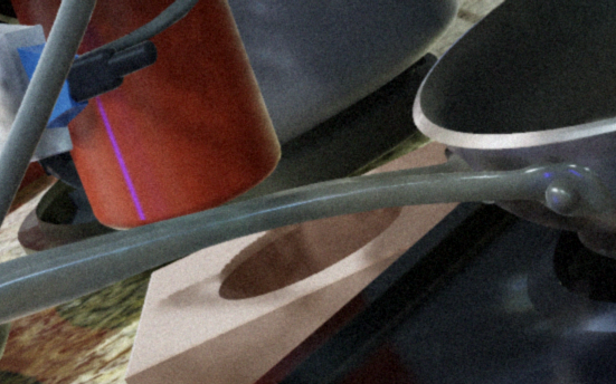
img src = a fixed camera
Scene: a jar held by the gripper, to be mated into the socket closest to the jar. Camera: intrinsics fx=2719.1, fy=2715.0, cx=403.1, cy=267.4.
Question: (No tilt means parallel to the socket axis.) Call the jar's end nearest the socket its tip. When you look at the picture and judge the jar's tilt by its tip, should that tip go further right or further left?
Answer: The tip should go further right.

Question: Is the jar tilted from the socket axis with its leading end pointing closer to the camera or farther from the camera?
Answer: farther

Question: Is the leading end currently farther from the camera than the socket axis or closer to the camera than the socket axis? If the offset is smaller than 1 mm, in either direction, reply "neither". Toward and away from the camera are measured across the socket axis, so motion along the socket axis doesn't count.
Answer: farther

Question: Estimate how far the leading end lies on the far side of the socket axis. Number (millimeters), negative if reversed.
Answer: 11

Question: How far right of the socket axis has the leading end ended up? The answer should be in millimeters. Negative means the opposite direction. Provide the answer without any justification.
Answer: -29

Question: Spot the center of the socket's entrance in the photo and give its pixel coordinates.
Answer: (310, 248)

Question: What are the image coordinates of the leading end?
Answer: (191, 191)

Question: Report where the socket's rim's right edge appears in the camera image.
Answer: (401, 201)

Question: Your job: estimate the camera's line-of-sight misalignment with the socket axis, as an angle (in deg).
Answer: 76°

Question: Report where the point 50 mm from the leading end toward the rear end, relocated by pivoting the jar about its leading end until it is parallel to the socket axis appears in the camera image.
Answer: (128, 70)

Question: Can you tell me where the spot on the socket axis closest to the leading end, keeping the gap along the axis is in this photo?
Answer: (265, 160)
